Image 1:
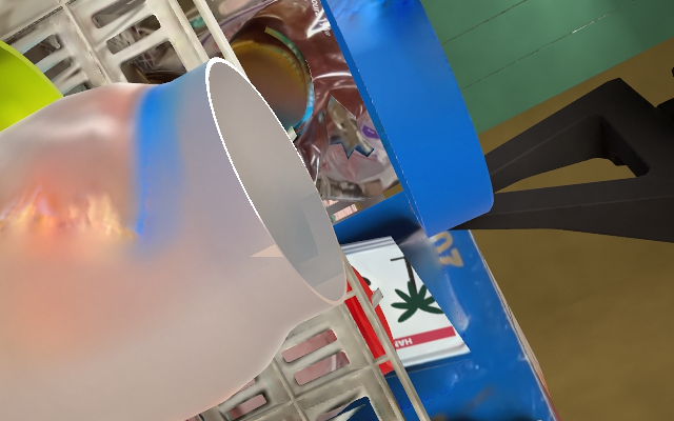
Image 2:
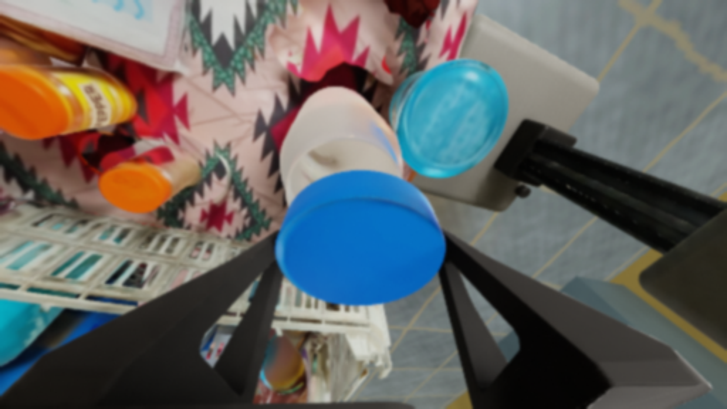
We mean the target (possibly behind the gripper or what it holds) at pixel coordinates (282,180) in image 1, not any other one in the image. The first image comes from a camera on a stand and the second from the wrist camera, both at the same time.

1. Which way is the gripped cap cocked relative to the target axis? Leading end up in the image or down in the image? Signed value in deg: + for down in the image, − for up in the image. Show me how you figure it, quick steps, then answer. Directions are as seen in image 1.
Leading end at (367, 101)
10 mm back along its center line: (402, 85)
If it were straight, that would be at (401, 83)
The difference has a component of 2.2 px down in the image
At about 3.87 px/mm, that's 2.2 / 3.87 = 0.6 mm
Its tail end leans asin(0.6 / 10) = 3° that way, so its leading end points up in the image
Answer: -3
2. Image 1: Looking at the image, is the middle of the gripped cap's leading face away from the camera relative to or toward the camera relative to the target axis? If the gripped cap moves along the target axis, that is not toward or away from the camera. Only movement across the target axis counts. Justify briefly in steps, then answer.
Image 1: leading end at (367, 101), target at (282, 180)
Image 2: leading end at (360, 235), target at (346, 196)
Let g be the gap along the axis, d the offset away from image 1's camera, and s the offset downward in image 1
s ≈ -8.0 mm
In image 1 it looks 29.1 mm out along the axis: 0.97 g + 0.23 d = 29.1
In image 2 it looks 21.4 mm out along the axis: 0.51 g + 0.74 d - 0.44 s = 21.4
Solving: g = 29.0 mm, d = 4.2 mm
Answer: Away
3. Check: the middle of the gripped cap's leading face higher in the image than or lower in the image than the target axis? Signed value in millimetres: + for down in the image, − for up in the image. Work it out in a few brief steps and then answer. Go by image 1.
Leading end at (367, 101), target at (282, 180)
Gap along the axis ≈ 29.0 mm
Pushed straight on, it lands at (271, 152)
Its miss has a component of 30.0 px up in the image
Scale that way ≈ 3.77 px/mm
Offset = 30.0 / 3.77 = 8.0 mm
Answer: -8.0
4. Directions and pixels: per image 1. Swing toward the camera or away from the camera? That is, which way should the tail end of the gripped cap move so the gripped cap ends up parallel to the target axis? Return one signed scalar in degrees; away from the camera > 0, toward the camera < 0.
-7
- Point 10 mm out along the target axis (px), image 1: (315, 163)
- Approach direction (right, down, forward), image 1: [-0.88, 0.44, 0.19]
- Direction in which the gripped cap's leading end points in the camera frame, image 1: [-0.91, 0.41, 0.06]
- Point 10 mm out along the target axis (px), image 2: (347, 205)
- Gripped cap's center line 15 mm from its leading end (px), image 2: (361, 258)
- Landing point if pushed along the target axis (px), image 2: (355, 205)
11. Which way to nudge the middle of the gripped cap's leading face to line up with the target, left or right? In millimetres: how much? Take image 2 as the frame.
Left, 4.4 mm
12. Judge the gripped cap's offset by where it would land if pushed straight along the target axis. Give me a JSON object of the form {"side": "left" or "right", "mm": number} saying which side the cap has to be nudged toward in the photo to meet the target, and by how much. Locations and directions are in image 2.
{"side": "left", "mm": 4.4}
